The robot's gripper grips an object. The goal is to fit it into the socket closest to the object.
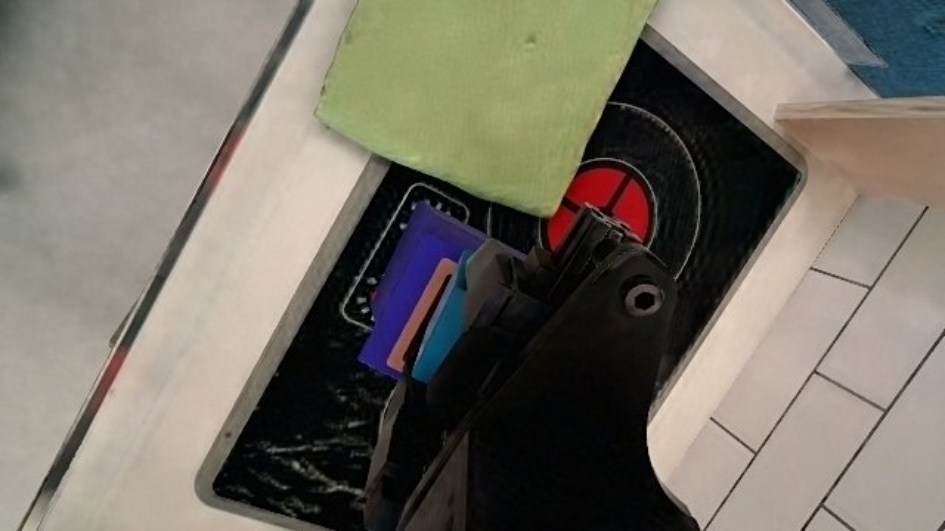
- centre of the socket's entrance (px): (471, 341)
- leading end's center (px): (490, 309)
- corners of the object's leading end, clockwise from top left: (465, 247), (557, 289), (513, 366), (426, 329)
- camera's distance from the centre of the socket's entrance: 17.2 cm
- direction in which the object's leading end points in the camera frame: [0.07, -0.35, 0.93]
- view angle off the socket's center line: 24°
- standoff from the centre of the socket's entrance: 4.9 mm
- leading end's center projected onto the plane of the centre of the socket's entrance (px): (490, 304)
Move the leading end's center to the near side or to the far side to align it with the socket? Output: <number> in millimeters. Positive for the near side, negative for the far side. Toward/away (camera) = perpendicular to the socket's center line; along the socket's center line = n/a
-13.2
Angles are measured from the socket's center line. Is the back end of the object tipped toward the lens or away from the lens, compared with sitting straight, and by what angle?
Away from the lens, 6°
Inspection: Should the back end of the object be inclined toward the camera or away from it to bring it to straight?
The back end should be inclined 6° toward the camera.
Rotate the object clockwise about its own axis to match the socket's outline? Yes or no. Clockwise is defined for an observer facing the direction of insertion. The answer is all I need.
yes
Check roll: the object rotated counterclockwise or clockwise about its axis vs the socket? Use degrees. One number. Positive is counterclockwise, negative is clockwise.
3
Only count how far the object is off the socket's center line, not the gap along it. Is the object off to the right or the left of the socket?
It's off to the right.
